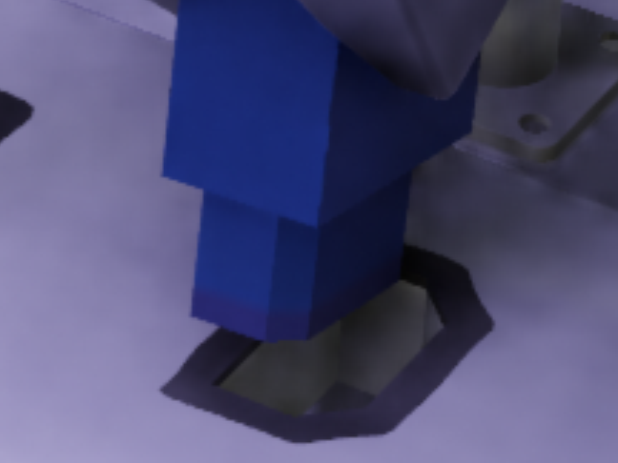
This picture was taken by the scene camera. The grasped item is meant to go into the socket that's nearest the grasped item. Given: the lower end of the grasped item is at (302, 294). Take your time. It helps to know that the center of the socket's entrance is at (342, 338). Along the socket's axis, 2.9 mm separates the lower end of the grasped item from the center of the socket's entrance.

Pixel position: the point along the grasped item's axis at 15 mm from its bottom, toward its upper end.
(324, 90)

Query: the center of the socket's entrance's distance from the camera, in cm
47.4 cm

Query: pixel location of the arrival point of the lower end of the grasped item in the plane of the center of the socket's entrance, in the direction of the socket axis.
(300, 328)

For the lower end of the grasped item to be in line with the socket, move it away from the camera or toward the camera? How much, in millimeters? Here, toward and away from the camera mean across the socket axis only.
toward, 1 mm

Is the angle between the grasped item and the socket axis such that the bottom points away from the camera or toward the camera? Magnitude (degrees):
toward, 12 deg

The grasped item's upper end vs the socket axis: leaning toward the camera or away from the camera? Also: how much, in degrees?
away, 12 deg

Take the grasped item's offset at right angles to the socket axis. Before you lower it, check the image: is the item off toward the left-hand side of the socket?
Yes

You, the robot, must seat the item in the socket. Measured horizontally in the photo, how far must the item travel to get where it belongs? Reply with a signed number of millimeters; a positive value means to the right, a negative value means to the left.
+3 mm

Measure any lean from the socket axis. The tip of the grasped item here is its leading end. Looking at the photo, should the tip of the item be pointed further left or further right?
It should be pointed further right.

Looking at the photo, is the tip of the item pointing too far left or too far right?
It's pointing too far left.
